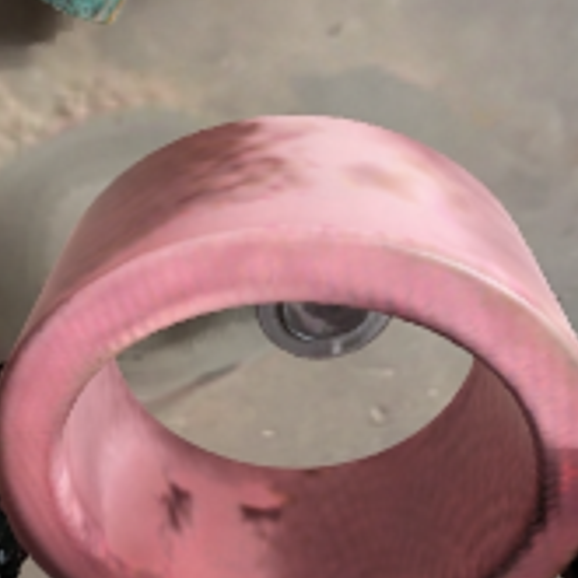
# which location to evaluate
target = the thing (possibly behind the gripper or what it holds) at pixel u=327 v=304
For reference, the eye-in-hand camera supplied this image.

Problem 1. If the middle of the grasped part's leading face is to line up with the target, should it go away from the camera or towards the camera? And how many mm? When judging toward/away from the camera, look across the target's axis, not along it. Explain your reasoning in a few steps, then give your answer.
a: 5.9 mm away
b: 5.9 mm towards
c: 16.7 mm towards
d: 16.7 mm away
Leading end at (291, 337), target at (327, 304)
Gap along the axis ≈ 27.5 mm
Pushed straight on, it lands at (269, 243)
Its miss has a component of 75.0 px towards the camera
Scale that way ≈ 4.49 px/mm
Offset = 75.0 / 4.49 = 16.7 mm
Answer: d
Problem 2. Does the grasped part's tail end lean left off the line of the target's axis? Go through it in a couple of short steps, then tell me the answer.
Leading end at (291, 337)
20 mm back along its center line: (292, 438)
If it were straight, that would be at (315, 436)
The difference has a component of 22.4 px left
At about 8.09 px/mm, that's 22.4 / 8.09 = 2.8 mm
Its tail end leans asin(2.8 / 20) = 8° that way, so its leading end points right
Answer: yes
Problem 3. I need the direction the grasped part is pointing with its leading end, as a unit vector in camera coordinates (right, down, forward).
[0.04, -0.51, 0.86]
